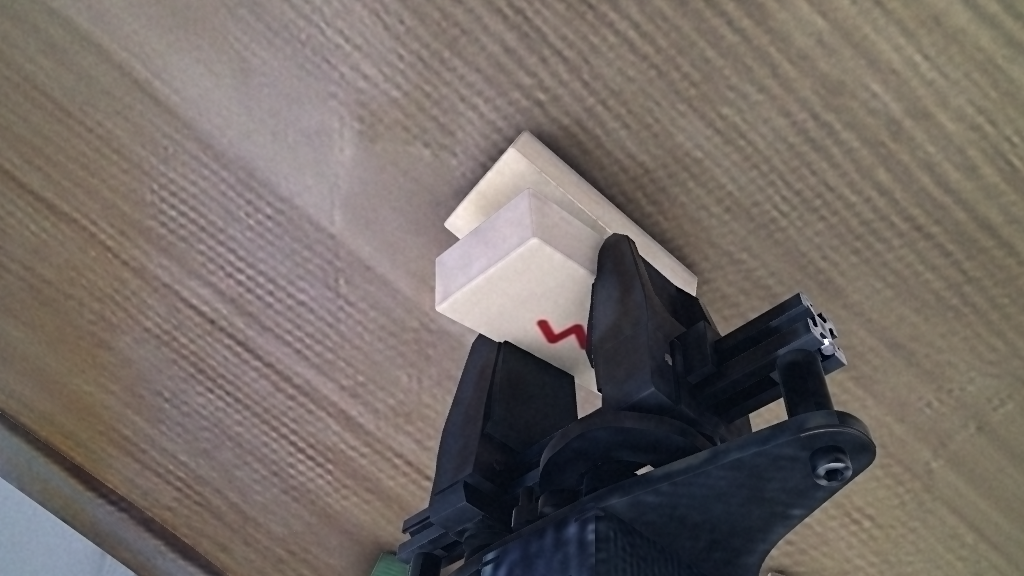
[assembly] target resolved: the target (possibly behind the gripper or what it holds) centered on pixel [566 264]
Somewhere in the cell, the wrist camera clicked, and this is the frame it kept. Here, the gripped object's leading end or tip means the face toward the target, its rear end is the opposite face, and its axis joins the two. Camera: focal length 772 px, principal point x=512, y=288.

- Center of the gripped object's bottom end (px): x=574, y=282
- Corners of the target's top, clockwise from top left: x=510, y=143, x=697, y=305, x=616, y=372, x=440, y=225
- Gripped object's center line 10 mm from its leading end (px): x=578, y=316
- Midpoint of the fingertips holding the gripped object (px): x=582, y=303
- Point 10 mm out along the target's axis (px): x=558, y=283
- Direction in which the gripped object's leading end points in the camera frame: [-0.06, -0.77, 0.64]
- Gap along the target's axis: 15.6 mm
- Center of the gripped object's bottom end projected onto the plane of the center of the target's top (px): x=586, y=252
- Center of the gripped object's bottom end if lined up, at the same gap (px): x=553, y=294
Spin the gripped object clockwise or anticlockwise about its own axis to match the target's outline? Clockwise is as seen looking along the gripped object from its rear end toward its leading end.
Anticlockwise
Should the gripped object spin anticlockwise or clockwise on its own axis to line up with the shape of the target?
Anticlockwise
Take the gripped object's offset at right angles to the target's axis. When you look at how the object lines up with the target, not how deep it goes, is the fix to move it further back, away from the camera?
Yes
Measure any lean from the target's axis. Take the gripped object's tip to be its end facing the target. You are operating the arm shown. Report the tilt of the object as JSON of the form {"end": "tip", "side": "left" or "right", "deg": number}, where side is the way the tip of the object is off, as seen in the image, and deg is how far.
{"end": "tip", "side": "left", "deg": 23.1}
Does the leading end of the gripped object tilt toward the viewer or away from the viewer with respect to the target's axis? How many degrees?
Toward, 15.3°
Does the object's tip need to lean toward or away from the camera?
It needs to lean away from the camera.
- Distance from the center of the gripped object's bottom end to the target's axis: 6.4 mm
